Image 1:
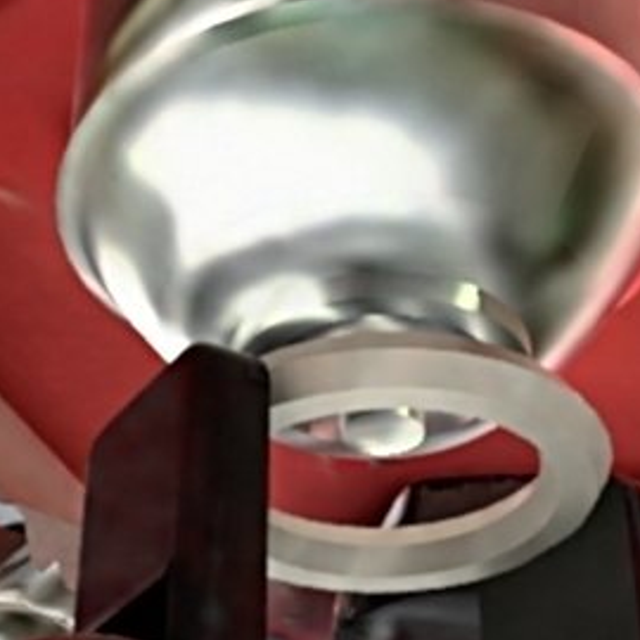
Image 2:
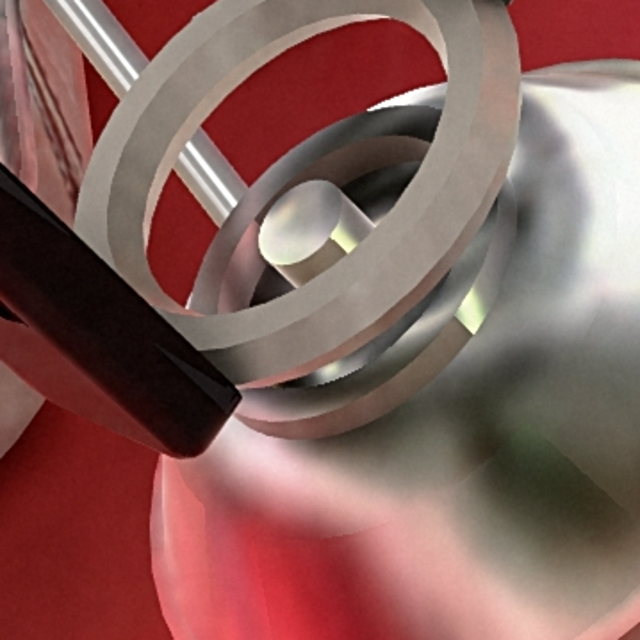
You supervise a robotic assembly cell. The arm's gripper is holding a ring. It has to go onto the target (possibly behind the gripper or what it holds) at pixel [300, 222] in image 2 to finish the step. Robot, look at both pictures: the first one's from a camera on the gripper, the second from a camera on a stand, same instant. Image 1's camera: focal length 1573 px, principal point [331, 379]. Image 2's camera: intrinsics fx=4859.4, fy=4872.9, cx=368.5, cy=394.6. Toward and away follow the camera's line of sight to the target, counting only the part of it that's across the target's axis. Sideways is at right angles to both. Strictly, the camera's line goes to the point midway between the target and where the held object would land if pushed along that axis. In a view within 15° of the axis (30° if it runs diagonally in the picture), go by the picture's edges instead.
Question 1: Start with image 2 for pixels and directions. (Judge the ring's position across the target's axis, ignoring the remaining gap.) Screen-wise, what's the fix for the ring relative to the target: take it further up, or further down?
Take it further down on the screen.
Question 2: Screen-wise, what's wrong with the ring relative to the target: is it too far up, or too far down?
It's too far up on the screen.
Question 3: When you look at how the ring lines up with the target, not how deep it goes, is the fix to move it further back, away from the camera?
Yes
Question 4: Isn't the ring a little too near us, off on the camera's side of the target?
Yes
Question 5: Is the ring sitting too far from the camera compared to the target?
No
